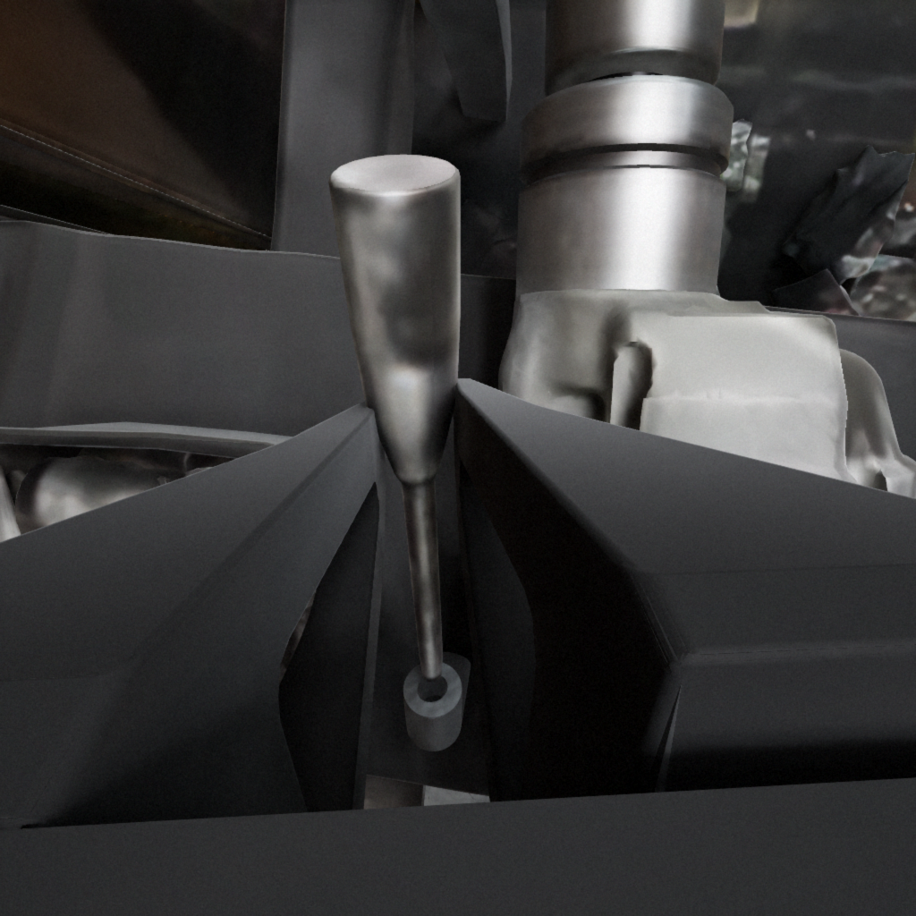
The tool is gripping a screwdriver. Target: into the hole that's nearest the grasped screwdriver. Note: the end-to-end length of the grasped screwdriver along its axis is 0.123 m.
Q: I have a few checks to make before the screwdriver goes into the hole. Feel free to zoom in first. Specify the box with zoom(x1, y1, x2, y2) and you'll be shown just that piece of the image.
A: zoom(370, 610, 480, 720)
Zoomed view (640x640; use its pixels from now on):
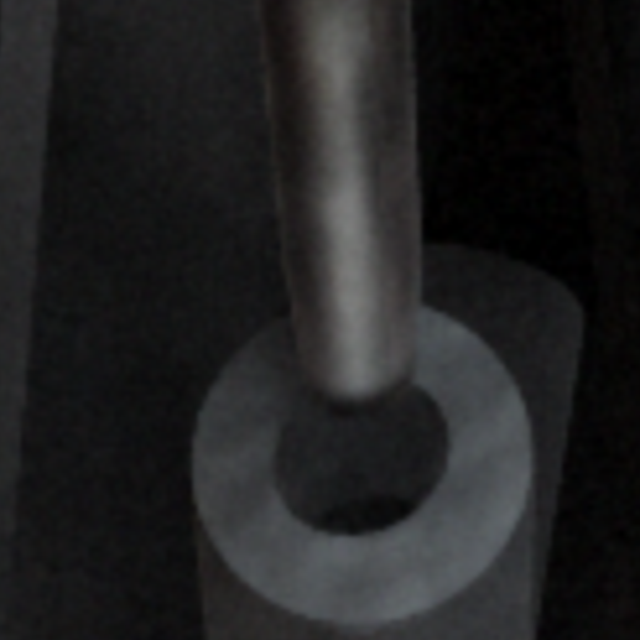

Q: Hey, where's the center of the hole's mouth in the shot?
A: (361, 453)

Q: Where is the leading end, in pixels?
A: (361, 373)

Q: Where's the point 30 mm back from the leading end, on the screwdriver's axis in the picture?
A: (338, 17)

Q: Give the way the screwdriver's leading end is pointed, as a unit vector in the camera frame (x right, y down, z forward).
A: [0.00, 0.71, 0.70]

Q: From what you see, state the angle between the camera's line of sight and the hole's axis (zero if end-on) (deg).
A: 26.8°

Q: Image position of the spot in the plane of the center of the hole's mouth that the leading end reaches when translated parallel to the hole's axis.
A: (362, 388)

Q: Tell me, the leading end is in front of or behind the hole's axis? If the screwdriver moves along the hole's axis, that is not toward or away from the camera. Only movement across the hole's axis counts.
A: behind

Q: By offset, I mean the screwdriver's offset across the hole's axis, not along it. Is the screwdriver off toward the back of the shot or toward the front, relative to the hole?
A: Toward the back

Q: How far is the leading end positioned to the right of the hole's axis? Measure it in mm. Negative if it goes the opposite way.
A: 0

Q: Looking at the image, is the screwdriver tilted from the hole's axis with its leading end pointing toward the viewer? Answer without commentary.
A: no

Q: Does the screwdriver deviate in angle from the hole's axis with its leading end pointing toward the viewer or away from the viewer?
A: away

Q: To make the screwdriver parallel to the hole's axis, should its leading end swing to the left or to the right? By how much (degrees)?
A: left, 0.6°
